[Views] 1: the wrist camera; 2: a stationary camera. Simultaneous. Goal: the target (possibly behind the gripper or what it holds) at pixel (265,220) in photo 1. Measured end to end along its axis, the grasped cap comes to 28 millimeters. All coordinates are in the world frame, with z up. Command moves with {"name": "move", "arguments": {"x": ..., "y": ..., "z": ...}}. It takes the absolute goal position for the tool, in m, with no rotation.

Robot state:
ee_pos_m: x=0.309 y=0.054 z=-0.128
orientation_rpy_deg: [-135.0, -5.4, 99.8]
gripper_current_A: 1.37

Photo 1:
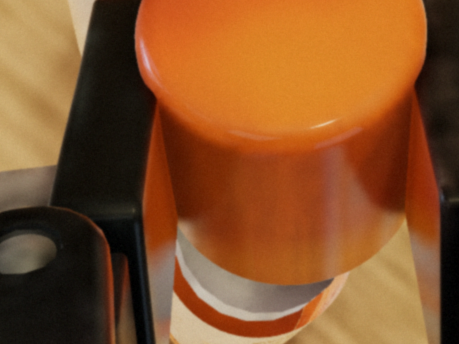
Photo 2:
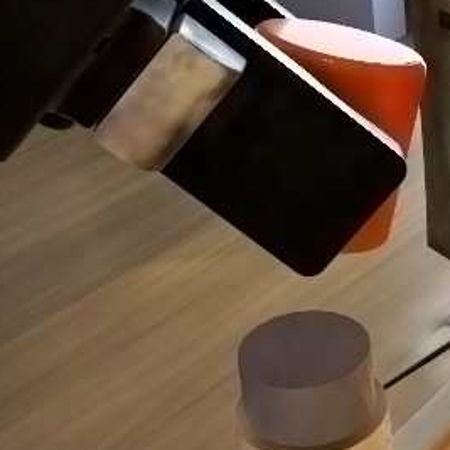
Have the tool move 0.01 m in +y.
{"name": "move", "arguments": {"x": 0.309, "y": 0.064, "z": -0.128}}
